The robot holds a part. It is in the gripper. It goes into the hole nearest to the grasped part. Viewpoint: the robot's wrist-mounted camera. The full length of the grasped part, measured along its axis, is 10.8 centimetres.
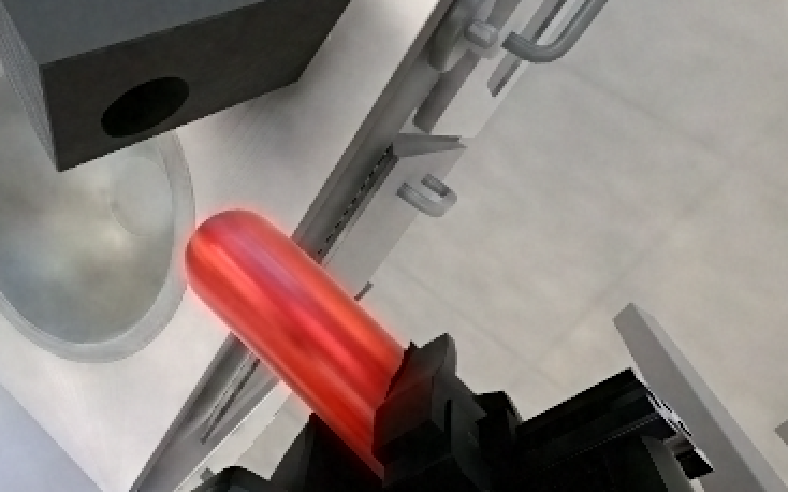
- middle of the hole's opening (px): [146, 108]
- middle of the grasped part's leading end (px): [200, 225]
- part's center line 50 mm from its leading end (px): [346, 370]
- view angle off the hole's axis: 66°
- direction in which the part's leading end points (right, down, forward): [-0.71, -0.70, 0.03]
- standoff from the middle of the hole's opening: 38 mm
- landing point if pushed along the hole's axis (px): [125, 95]
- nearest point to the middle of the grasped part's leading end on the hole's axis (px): [214, 227]
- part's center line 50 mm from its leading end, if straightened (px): [303, 406]
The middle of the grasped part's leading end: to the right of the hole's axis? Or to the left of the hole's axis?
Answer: left
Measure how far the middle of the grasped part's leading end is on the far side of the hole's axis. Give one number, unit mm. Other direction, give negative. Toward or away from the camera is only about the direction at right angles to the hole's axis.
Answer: -12
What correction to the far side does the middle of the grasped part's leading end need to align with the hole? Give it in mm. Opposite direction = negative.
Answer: +12
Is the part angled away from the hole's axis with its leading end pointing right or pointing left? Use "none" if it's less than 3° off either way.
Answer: left
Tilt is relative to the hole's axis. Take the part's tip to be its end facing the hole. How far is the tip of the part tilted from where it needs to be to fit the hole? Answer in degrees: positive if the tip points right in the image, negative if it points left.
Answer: -15°
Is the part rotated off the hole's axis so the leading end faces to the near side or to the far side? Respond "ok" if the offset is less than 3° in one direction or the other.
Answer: ok
